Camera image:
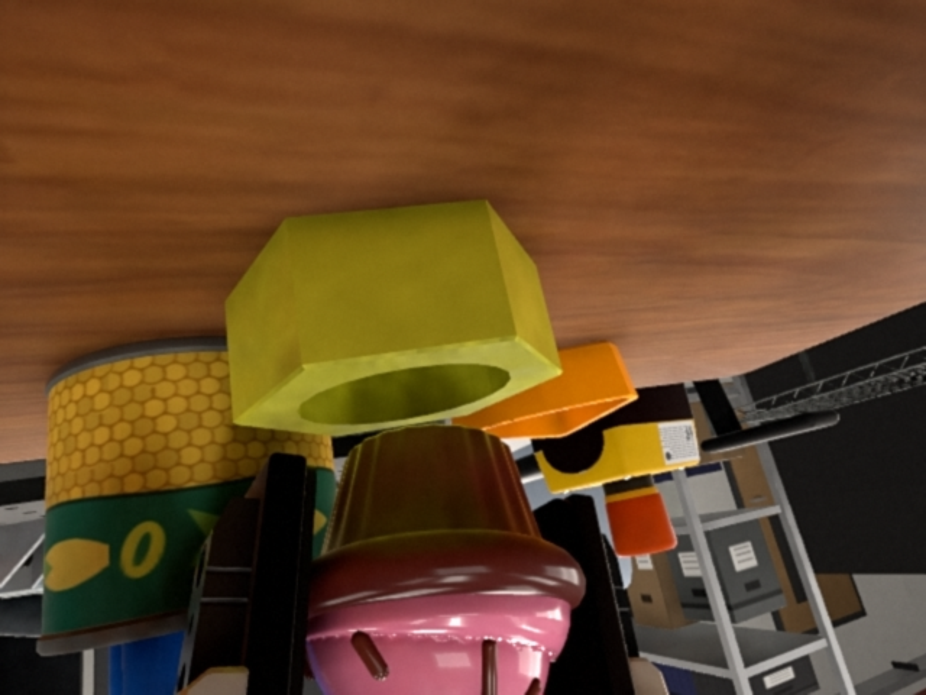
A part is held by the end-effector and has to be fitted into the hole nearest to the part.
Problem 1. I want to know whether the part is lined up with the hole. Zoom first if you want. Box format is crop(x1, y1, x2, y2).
crop(140, 165, 670, 695)
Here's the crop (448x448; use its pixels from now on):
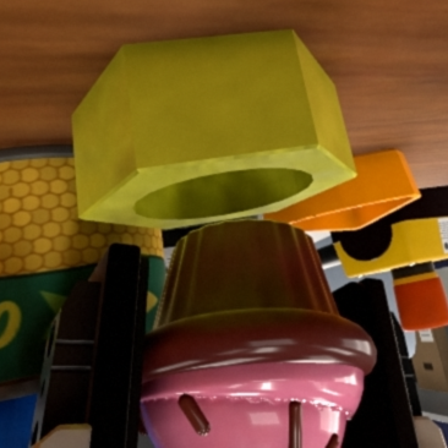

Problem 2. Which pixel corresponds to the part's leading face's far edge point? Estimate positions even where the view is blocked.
[245, 272]

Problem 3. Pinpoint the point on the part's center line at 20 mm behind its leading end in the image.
[248, 336]

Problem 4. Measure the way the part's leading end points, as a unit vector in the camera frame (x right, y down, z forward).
[-0.08, -0.83, 0.55]

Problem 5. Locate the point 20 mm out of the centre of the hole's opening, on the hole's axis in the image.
[240, 287]

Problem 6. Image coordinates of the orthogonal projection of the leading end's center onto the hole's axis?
[233, 245]

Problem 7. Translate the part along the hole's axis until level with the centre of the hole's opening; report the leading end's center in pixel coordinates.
[236, 203]

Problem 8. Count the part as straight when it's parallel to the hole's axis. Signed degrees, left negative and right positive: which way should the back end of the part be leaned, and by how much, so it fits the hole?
+7°

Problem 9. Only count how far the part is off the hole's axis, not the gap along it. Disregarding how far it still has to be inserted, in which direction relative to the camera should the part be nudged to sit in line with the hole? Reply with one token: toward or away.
toward

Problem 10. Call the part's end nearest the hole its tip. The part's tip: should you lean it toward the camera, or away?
toward

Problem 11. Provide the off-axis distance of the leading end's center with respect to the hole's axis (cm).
0.9 cm
